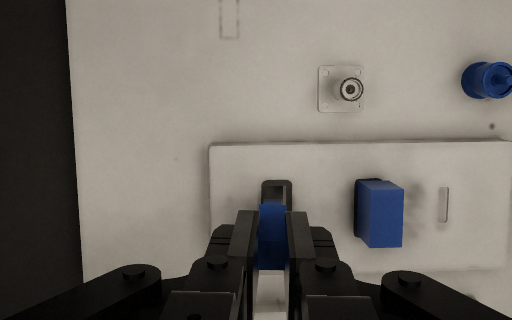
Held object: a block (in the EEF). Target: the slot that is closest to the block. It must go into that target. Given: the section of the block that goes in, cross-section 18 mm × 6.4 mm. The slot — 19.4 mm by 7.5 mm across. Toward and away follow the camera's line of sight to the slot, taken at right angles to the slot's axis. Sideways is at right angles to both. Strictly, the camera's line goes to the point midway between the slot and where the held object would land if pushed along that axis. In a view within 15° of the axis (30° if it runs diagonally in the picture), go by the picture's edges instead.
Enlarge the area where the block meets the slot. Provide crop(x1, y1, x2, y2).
crop(200, 140, 330, 270)
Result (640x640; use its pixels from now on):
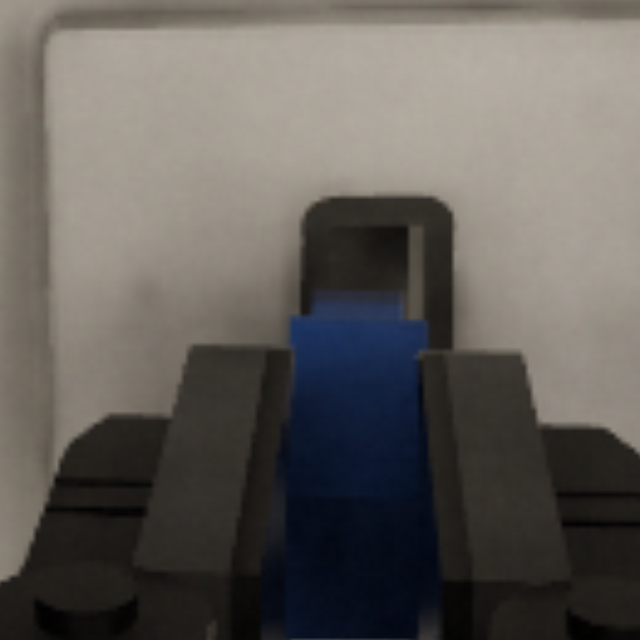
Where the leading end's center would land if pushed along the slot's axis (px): (343, 372)
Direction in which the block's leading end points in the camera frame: [0.04, -0.25, 0.97]
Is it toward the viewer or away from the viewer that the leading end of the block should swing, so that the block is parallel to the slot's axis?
Away
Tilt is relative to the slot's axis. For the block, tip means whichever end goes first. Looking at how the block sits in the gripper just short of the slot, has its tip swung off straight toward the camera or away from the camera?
Its tip has swung 3° toward the camera.
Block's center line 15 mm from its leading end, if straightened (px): (377, 469)
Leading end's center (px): (355, 407)
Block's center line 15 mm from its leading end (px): (354, 491)
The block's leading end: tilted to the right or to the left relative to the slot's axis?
Right
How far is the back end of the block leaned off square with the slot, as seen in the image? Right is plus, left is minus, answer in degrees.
-8°
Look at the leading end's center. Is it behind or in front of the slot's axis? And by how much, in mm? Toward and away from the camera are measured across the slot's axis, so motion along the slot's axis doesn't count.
0.8 mm behind
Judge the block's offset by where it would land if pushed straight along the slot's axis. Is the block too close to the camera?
No.
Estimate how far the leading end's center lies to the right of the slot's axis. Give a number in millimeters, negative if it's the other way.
-3.2
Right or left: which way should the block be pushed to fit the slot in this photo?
It should be pushed to the right.
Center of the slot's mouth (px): (377, 348)
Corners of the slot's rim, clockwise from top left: (328, 225), (426, 223), (426, 468), (329, 471)
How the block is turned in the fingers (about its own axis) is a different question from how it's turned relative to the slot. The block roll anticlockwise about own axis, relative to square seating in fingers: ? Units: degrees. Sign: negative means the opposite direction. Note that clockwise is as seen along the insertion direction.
0
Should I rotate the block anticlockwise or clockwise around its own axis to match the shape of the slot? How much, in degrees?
1 degree anticlockwise
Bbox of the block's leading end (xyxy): [310, 289, 402, 522]
